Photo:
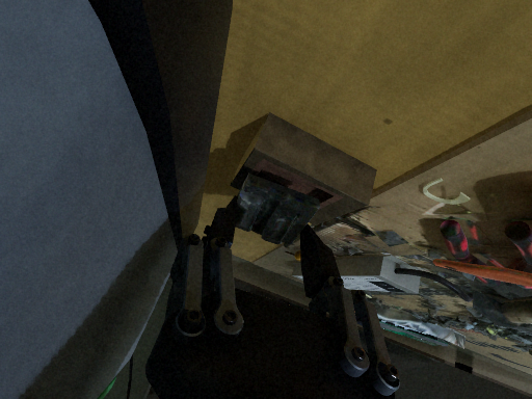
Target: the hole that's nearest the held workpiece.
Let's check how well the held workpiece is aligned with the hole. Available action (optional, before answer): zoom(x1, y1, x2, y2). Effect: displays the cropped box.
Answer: zoom(180, 100, 390, 310)
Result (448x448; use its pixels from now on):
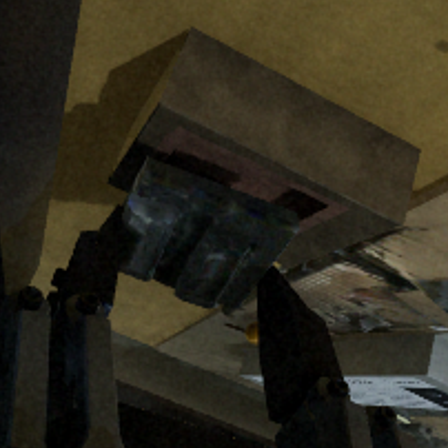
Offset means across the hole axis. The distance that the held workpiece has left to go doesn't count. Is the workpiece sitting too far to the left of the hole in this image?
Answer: Yes
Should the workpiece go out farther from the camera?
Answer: Yes
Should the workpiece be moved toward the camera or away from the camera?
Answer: away from the camera
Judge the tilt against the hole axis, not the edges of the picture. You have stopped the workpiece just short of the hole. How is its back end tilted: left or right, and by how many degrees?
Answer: Right, 11°
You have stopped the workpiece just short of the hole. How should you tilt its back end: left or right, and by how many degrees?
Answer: Left, 11°
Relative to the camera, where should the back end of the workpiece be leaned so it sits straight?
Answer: Away from the camera
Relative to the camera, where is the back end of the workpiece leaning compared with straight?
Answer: Toward the camera
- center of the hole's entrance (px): [234, 191]
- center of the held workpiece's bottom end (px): [195, 226]
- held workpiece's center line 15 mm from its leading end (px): [194, 256]
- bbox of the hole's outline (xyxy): [155, 140, 325, 235]
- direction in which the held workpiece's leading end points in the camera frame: [0.05, -0.63, 0.78]
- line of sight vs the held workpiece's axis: 40°
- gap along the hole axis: 20.5 mm
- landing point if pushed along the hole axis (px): [214, 176]
